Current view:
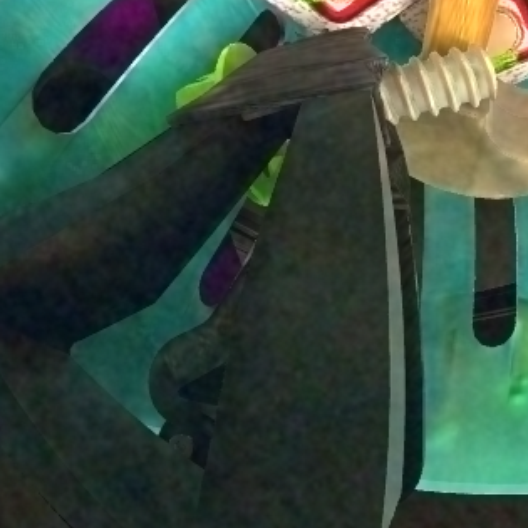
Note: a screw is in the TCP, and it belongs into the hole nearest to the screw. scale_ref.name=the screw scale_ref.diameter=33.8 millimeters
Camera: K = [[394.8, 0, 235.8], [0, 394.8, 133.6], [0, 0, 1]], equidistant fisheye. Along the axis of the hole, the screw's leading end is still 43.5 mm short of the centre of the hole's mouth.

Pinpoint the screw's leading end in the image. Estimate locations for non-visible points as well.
(207, 134)
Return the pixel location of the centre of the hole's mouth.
(85, 127)
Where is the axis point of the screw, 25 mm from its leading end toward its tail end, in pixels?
(319, 109)
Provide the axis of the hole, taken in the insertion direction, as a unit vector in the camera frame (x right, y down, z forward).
[-0.83, 0.10, 0.54]
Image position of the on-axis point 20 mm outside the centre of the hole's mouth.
(130, 118)
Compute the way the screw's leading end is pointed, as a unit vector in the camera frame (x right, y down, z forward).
[-0.89, 0.19, 0.41]
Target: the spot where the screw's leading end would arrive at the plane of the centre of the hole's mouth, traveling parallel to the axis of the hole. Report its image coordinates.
(90, 148)
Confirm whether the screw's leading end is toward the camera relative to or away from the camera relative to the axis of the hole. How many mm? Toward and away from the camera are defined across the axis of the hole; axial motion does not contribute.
Away, 0.3 mm
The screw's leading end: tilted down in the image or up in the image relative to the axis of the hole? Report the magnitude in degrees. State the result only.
Down, 5°
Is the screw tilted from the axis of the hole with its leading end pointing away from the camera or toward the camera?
Toward
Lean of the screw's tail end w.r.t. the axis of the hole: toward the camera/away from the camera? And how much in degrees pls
Away, 9°
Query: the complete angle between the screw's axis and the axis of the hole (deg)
10°
